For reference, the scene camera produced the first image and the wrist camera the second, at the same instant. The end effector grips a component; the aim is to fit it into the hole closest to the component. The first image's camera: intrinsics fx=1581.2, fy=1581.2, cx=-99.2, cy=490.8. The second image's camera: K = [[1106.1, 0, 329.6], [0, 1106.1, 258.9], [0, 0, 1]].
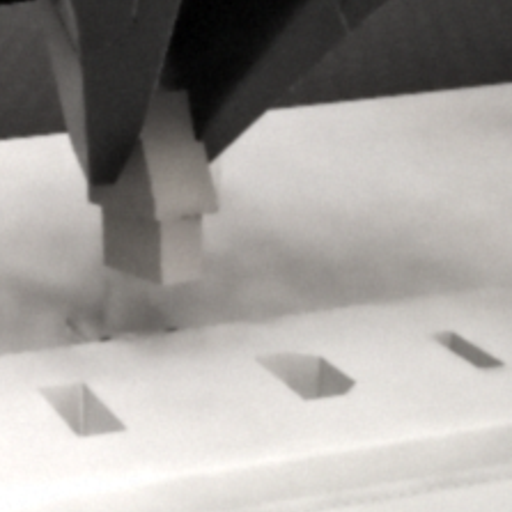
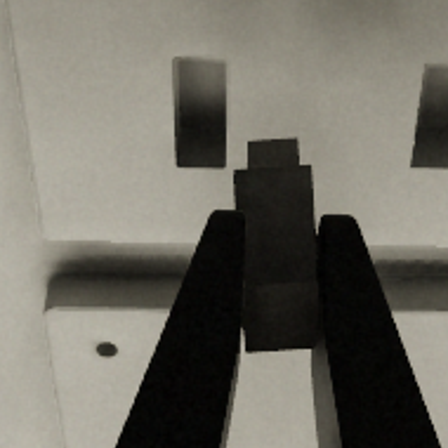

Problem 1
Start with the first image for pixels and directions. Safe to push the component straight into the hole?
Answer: Not yet. Tilt the component's rear end 3° to the right and 7° nearer to the camera, pivoting on its leading end. Twist it 6° clockwise, as seen from its rear end. Move the component 10.2 mm to the left and 4.3 mm nearer to the camera. Then guide it straight in.
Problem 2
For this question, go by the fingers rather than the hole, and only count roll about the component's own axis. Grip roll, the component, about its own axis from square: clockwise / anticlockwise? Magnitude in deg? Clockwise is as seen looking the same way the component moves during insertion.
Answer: anticlockwise, 7°
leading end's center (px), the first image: x=152, y=272
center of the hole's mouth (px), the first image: x=80, y=407
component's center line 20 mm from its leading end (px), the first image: x=147, y=132
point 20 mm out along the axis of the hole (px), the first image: x=81, y=279
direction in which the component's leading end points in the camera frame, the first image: [0.09, 0.94, 0.33]
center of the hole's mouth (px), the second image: x=200, y=115
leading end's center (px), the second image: x=277, y=200
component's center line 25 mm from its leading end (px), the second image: x=280, y=313
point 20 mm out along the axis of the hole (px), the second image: x=194, y=202
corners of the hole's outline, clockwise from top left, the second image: x=171, y=57, x=226, y=58, x=226, y=168, x=176, y=167
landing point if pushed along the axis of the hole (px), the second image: x=276, y=115
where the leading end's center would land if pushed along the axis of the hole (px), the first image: x=149, y=396
